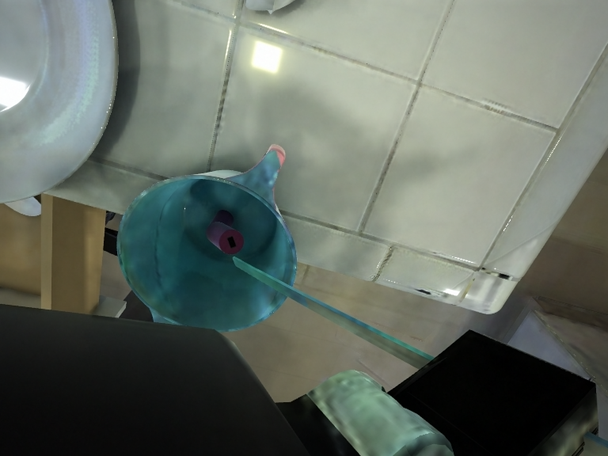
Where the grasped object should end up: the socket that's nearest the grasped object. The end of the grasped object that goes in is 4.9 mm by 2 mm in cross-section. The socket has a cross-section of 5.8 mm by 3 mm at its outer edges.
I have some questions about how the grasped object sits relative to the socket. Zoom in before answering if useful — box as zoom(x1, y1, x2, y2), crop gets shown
zoom(190, 210, 290, 310)
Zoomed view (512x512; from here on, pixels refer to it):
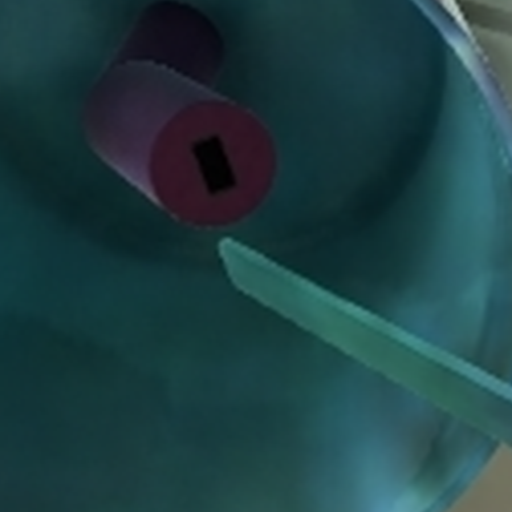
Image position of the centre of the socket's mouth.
(214, 164)
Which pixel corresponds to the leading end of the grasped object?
(230, 261)
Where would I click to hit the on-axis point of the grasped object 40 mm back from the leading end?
(431, 363)
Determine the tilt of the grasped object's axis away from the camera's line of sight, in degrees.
24°
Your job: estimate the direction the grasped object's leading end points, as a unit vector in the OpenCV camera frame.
[-0.53, -0.11, 0.84]
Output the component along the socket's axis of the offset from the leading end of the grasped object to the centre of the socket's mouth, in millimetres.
31 mm
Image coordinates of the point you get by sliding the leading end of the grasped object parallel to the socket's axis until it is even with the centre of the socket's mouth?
(153, 199)
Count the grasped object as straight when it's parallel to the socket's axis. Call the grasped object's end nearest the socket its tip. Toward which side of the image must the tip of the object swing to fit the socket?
Right
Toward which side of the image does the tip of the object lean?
Left
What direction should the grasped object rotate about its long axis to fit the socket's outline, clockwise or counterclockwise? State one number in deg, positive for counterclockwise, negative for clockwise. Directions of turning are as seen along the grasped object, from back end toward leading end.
-1
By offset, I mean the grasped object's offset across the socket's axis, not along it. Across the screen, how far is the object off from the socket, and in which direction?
7 mm to the left
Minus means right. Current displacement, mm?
7 mm
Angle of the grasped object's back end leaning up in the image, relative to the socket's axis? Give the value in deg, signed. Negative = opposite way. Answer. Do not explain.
1
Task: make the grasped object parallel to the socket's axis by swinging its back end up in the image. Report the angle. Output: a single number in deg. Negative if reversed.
-1
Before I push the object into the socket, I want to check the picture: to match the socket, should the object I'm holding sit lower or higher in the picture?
higher
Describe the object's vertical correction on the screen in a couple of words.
Move it up
